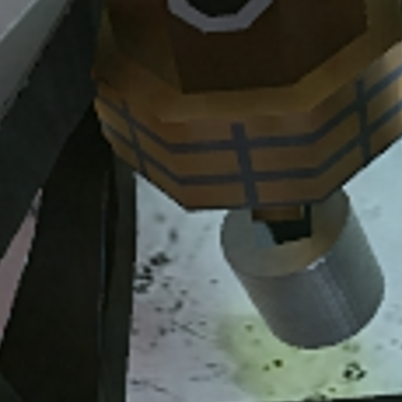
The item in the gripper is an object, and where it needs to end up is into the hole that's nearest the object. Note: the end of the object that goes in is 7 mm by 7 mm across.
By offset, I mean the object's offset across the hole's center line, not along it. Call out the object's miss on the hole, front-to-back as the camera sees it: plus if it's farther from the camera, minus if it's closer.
+2 mm
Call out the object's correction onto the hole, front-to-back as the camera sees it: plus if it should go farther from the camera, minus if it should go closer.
-2 mm
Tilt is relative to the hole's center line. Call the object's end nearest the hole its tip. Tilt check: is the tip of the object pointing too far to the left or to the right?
left
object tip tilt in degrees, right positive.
-12
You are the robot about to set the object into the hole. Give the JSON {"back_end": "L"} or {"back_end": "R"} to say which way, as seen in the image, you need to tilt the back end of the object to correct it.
{"back_end": "L"}
